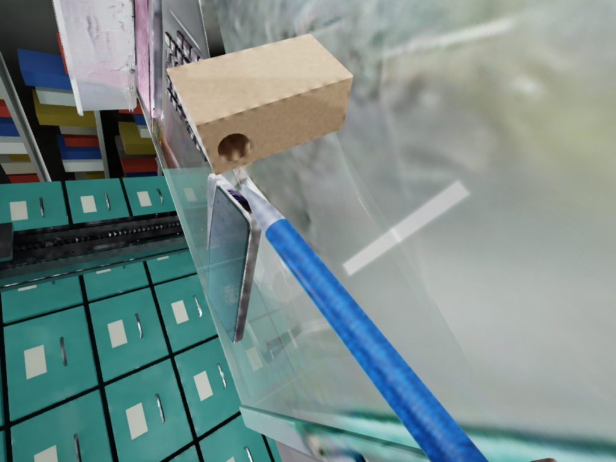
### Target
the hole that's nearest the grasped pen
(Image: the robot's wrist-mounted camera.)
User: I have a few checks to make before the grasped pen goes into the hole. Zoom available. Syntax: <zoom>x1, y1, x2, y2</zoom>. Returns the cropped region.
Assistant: <zoom>110, 80, 310, 280</zoom>
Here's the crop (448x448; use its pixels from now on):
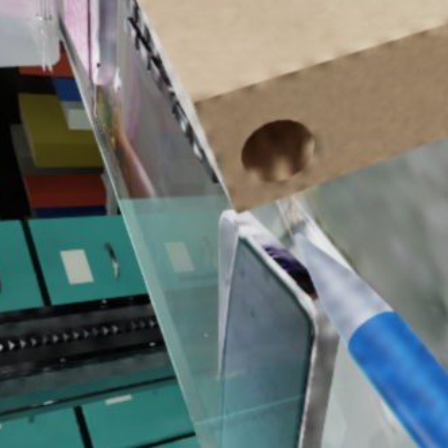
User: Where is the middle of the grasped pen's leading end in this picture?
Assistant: (297,235)
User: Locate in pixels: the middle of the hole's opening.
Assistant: (278,152)
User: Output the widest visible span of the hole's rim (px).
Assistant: 76
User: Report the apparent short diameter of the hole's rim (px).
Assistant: 58
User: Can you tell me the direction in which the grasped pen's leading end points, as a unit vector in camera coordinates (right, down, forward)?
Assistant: [-0.58, -0.67, 0.46]
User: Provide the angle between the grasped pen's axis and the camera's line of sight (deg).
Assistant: 46.3
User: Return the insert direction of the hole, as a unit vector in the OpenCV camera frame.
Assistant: [-0.49, -0.77, 0.40]
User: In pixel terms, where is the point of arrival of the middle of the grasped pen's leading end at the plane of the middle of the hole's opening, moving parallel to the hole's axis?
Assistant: (245,142)
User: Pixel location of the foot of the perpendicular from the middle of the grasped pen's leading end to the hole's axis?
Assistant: (331,241)
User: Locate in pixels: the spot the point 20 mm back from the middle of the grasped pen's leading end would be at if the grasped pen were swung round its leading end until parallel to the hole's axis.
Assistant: (355,341)
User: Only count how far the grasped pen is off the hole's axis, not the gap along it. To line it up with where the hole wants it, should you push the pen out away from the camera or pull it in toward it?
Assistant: Push out
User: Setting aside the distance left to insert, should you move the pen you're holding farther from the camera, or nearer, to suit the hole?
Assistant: Farther
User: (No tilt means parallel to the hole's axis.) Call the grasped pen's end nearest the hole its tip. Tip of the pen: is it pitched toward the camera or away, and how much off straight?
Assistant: Away, 5.1°
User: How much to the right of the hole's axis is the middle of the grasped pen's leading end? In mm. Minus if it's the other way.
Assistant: -4
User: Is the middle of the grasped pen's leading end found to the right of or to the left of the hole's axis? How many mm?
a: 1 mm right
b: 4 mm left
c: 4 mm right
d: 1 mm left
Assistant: b
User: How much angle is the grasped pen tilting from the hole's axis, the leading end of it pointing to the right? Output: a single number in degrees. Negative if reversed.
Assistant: -6.8
